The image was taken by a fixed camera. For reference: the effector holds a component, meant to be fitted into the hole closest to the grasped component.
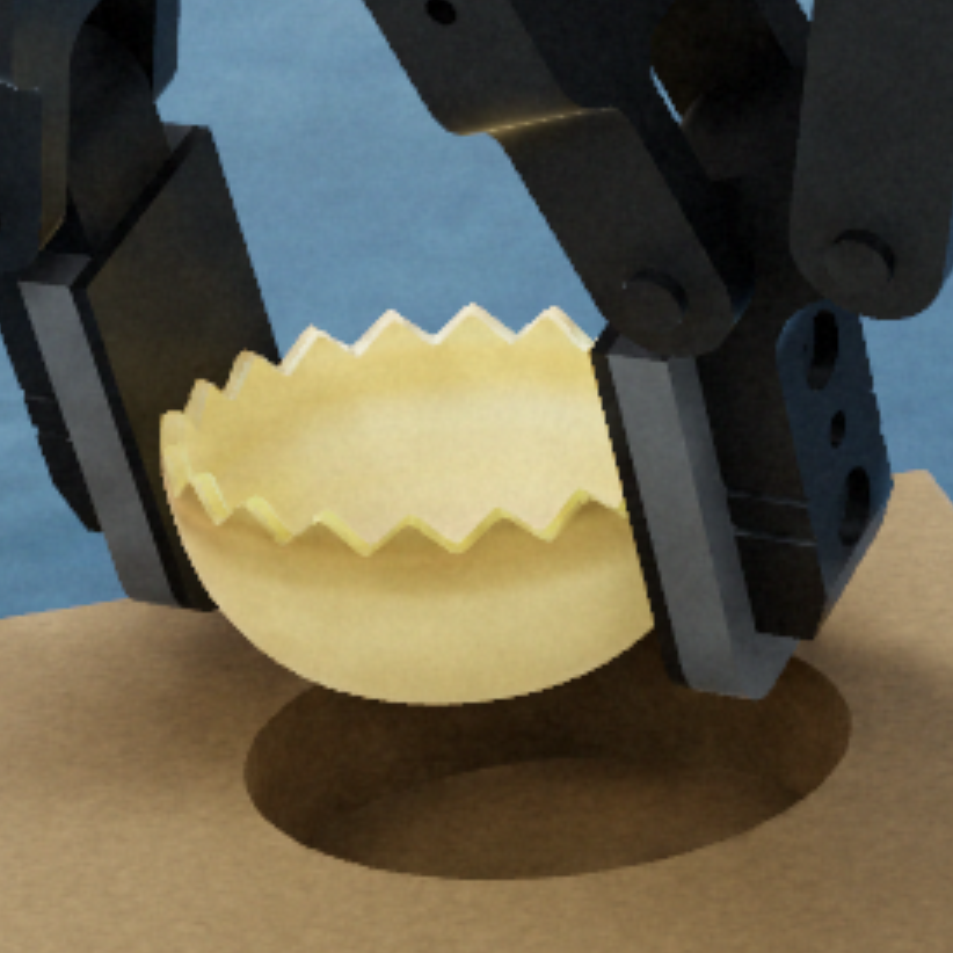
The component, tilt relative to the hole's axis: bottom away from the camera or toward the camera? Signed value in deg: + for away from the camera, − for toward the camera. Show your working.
Bottom at (460, 644)
20 mm back along its center line: (443, 423)
If it were straight, that would be at (437, 422)
The difference has a component of 1.6 px toward the camera
At about 4.43 px/mm, that's 1.6 / 4.43 = 0.4 mm
Its tail end leans asin(0.4 / 20) = 1° that way, so its bottom points away from the camera
Answer: 1
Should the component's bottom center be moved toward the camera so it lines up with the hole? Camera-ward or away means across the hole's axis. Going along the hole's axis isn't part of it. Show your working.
Bottom at (460, 644), hole at (545, 743)
Gap along the axis ≈ 2.9 mm
Pushed straight in, it lands at (463, 675)
Its miss has a component of 75.1 px away from the camera
Scale that way ≈ 5.02 px/mm
Offset = 75.1 / 5.02 = 15.0 mm
Answer: Yes
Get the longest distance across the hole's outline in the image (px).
609
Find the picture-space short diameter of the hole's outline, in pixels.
255
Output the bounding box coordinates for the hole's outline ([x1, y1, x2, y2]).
[243, 619, 849, 880]
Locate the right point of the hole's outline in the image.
(850, 713)
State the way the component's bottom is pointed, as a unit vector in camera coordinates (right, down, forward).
[0.09, 0.91, 0.40]
